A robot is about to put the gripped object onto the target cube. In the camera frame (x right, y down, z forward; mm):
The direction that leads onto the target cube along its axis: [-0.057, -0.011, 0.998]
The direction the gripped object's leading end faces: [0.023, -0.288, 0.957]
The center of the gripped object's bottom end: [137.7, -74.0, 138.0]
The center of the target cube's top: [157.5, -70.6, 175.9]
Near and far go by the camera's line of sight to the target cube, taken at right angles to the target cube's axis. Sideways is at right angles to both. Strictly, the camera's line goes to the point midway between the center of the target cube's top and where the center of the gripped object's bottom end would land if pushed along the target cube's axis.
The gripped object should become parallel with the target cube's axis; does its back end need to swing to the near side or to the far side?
far side
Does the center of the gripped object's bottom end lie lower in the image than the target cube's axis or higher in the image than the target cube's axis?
higher
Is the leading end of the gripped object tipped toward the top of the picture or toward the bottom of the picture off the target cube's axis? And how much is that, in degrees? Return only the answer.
13 degrees up
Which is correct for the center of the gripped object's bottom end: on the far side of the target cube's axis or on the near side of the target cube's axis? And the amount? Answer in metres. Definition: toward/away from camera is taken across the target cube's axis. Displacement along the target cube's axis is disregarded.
0.0183 m to the near side
